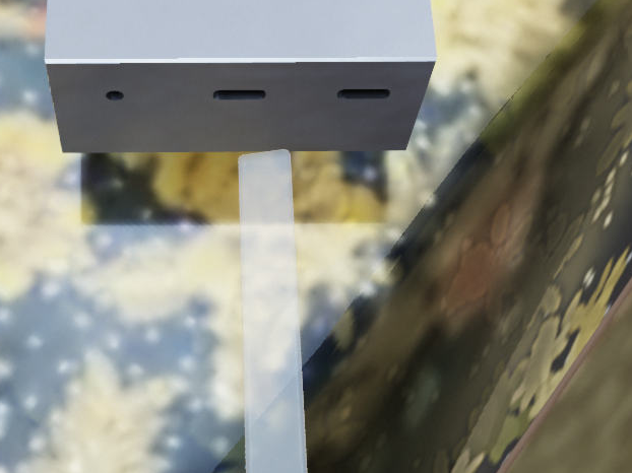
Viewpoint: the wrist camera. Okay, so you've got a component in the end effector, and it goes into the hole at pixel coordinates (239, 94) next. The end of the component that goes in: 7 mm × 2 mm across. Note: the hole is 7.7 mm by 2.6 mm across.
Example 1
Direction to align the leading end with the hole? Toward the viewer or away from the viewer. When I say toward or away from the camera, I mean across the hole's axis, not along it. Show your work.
Leading end at (264, 153), hole at (239, 94)
Gap along the axis ≈ 14.3 mm
Pushed straight in, it lands at (260, 63)
Its miss has a component of 30.6 px toward the viewer
Scale that way ≈ 3.79 px/mm
Offset = 30.6 / 3.79 = 8.1 mm
=> away
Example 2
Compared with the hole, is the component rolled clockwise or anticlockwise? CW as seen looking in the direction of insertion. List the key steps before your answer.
Across its leading end, its midline runs from (238, 157) to (290, 150)
Matched to the hole, that would run from (237, 153) to (290, 153)
So it's rolled about 14° anticlockwise
=> anticlockwise
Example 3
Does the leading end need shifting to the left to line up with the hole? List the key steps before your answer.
Leading end at (264, 153), hole at (239, 94)
Gap along the axis ≈ 14.3 mm
Pushed straight in, it lands at (260, 63)
Its miss has a component of 21.9 px to the right
Scale that way ≈ 7.07 px/mm
Offset = 21.9 / 7.07 = 3.1 mm
=> yes
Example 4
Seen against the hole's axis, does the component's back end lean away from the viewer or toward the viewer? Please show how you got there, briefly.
If it were straight, the component would be seen about 61° from end-on
It's seen about 55° from end-on
Its back end leans 61 - 55 = 6° toward the viewer, so its leading end points away from the viewer
=> toward
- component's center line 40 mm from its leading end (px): (275, 437)
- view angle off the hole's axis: 58°
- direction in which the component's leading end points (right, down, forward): [-0.01, -0.85, 0.53]
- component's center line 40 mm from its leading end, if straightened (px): (276, 448)
